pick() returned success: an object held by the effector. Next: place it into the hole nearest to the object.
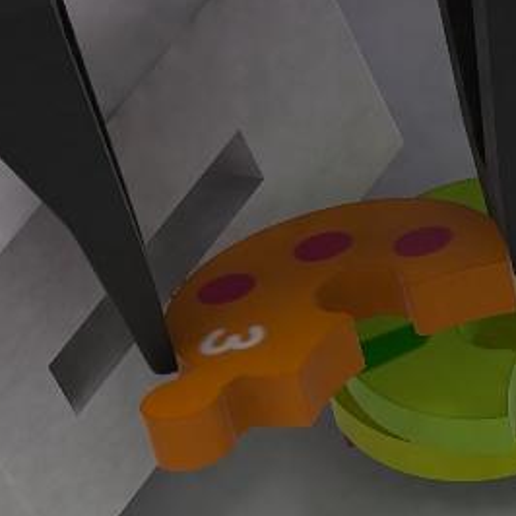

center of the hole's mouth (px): [159, 269]
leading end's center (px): [223, 278]
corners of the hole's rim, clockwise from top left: [239, 128], [264, 178], [76, 416], [47, 366]
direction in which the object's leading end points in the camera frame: [-0.67, -0.15, 0.72]

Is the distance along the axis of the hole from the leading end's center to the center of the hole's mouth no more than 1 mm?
no
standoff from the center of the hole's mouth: 12 mm
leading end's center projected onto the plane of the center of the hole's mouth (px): [160, 267]
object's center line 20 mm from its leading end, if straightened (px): [331, 297]

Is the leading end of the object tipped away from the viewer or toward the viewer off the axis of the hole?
away

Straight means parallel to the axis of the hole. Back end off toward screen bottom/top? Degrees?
Toward screen bottom, 3.0°

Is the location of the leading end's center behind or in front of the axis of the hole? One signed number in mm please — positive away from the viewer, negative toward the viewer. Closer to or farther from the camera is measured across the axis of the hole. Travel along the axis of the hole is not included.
0

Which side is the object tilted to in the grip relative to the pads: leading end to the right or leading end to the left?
left

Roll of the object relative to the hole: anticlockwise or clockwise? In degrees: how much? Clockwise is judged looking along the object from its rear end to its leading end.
clockwise, 14.1°

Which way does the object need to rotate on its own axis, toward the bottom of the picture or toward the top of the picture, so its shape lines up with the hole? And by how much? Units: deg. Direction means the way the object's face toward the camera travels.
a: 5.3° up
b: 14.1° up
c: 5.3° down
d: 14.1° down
d
